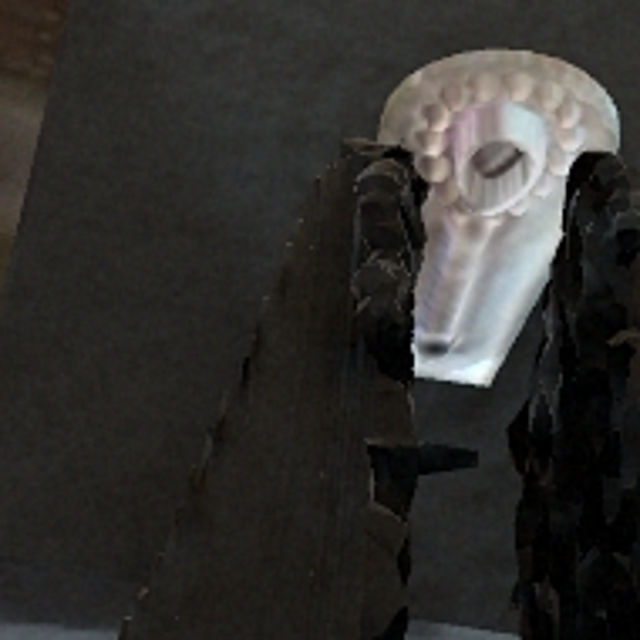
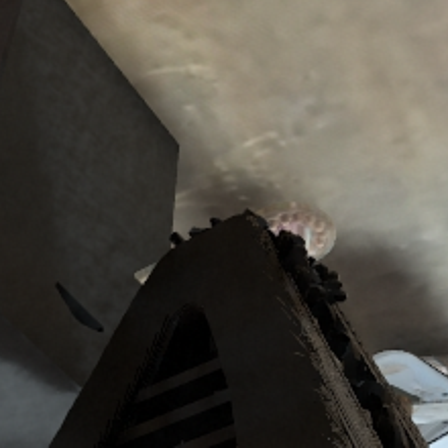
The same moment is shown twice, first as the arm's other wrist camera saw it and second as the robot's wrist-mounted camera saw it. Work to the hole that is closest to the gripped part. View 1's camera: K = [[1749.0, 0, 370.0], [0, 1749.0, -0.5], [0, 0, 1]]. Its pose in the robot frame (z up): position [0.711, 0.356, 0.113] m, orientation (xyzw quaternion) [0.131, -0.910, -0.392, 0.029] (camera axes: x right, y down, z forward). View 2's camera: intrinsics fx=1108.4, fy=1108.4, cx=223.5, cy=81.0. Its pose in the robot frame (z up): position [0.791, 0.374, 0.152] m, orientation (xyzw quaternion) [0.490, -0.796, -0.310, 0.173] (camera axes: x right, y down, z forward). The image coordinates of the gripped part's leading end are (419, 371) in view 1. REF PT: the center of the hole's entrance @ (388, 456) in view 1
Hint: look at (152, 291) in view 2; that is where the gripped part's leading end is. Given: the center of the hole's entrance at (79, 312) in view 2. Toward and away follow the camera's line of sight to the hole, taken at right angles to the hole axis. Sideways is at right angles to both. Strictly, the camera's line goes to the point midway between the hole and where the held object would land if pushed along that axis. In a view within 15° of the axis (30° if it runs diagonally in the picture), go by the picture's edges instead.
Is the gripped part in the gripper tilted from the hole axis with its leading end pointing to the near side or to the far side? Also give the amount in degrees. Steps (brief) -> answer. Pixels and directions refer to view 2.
Leading end at (152, 291)
20 mm back along its center line: (276, 241)
If it were straight, that would be at (282, 249)
The difference has a component of 2.8 px to the near side
At about 2.58 px/mm, that's 2.8 / 2.58 = 1.1 mm
Its back end leans asin(1.1 / 20) = 3° that way, so its leading end points to the far side
Answer: Far side, 3°

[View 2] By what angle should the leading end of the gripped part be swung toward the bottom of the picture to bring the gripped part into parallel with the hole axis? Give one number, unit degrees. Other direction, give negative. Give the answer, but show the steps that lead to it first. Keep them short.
Leading end at (152, 291)
20 mm back along its center line: (276, 241)
If it were straight, that would be at (282, 249)
The difference has a component of 8.8 px toward the top of the picture
At about 7.69 px/mm, that's 8.8 / 7.69 = 1.1 mm
Its back end leans asin(1.1 / 20) = 3° that way, so its leading end points toward the bottom of the picture
Answer: -3

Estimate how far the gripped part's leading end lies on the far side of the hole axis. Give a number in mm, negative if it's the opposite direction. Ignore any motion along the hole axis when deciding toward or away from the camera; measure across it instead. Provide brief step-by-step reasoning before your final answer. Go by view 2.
View 2: leading end at (152, 291), hole at (79, 312)
View 1: leading end at (419, 371), hole at (388, 456)
Let g be the gap along the axis, d the offset away from view 2's camera, and s the offset downward in view 2
s ≈ 0.4 mm
In view 2 it looks 10.4 mm out along the axis: 0.86 g + 0.51 d = 10.4
In view 1 it looks 5.1 mm out along the axis: 0.53 g + 0.77 d - 0.36 s = 5.1
Solving: g = 13.6 mm, d = -2.6 mm
Answer: -2.6
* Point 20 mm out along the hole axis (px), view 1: (474, 289)
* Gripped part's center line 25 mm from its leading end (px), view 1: (512, 101)
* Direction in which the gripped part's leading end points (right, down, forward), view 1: [-0.16, 0.68, 0.71]
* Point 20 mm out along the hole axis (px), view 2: (200, 273)
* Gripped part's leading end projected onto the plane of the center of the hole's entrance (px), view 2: (72, 317)
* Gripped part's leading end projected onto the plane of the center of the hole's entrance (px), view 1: (365, 477)
